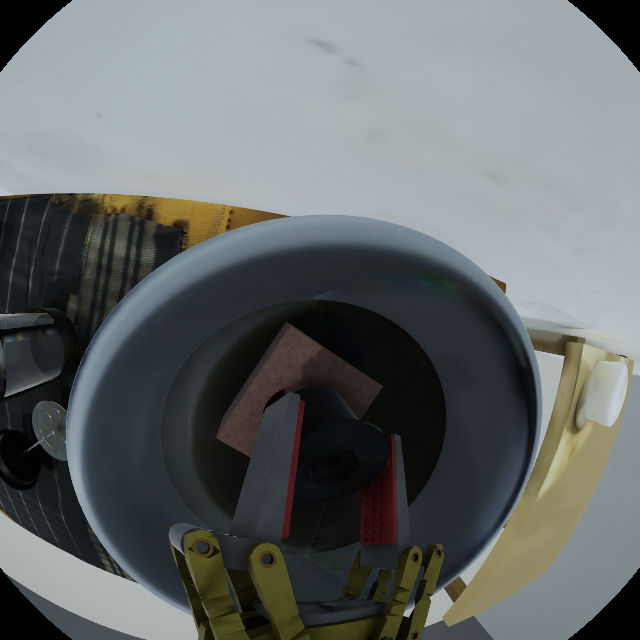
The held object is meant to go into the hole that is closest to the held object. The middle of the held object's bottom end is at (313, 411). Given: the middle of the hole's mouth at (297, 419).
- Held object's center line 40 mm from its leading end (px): (332, 460)
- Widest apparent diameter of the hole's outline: 71 px
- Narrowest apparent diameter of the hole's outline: 64 px
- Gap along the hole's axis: 7 mm
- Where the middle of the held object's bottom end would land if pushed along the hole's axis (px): (310, 407)
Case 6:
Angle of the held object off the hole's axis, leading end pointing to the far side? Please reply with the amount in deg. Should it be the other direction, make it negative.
-15
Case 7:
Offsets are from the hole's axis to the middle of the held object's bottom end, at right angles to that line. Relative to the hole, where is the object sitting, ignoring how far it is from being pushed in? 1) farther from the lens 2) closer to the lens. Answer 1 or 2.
2
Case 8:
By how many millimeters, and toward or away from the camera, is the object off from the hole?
4 mm toward the camera.
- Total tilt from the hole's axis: 15°
